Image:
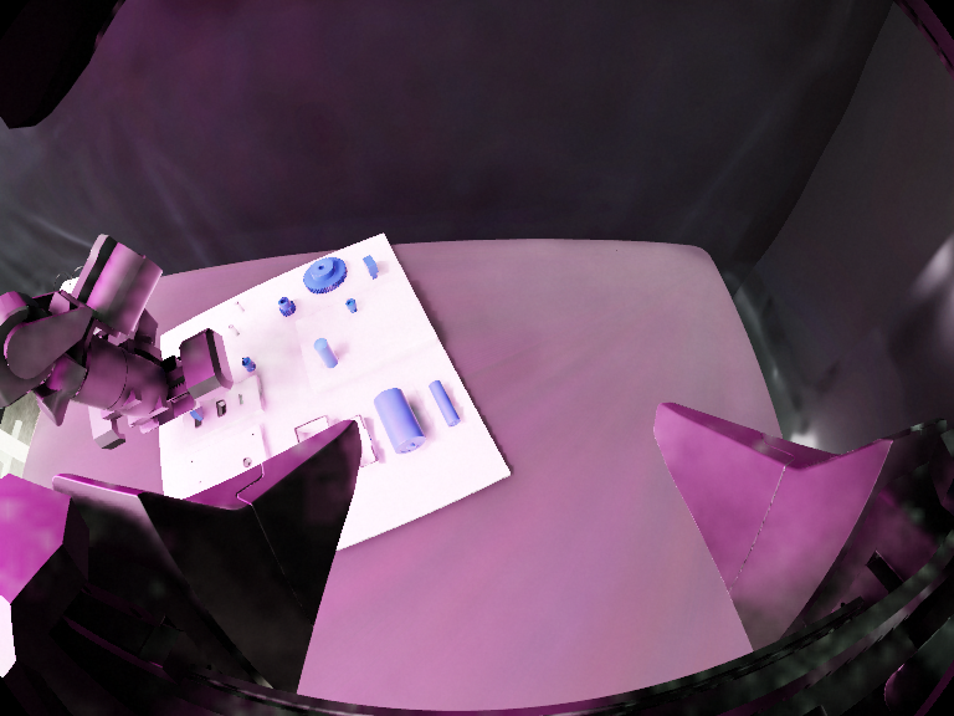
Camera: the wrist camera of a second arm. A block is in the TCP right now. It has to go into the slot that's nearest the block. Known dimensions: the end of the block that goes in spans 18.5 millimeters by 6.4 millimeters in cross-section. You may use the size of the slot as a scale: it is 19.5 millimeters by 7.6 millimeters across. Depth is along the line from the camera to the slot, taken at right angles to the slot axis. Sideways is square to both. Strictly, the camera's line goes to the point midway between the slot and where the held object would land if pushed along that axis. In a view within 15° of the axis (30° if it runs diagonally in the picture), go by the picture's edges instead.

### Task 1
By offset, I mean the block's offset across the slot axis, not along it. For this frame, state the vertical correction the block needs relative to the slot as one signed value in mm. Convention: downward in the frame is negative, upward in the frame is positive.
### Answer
-7.4 mm

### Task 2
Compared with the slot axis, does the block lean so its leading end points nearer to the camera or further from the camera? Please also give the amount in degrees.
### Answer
Can't tell exactly from this view: somewhere between 7° nearer and 21° further. I'd look again from closer, or from another side.

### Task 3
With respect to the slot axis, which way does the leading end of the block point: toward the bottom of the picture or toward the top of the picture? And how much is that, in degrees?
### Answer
Hard to tell from this view: probably between 14° up and 14° down. I'd look again from closer, or from another side.

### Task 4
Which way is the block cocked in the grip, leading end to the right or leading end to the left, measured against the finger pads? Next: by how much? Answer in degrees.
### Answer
Unclear from this view: somewhere between 13° left and 22° right. I'd look again from closer, or from another side.

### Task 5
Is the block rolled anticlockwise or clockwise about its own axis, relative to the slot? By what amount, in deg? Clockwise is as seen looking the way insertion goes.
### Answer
Can't tell exactly from this view: somewhere between 11° clockwise and 17° anticlockwise. I'd look again from closer, or from another side.

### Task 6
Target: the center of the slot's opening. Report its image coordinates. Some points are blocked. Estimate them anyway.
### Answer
[198, 419]

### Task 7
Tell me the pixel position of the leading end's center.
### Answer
[201, 414]

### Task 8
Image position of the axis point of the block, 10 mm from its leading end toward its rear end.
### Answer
[196, 410]

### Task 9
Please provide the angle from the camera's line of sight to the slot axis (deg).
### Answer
46

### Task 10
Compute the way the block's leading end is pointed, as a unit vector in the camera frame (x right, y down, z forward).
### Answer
[0.04, 0.54, 0.84]
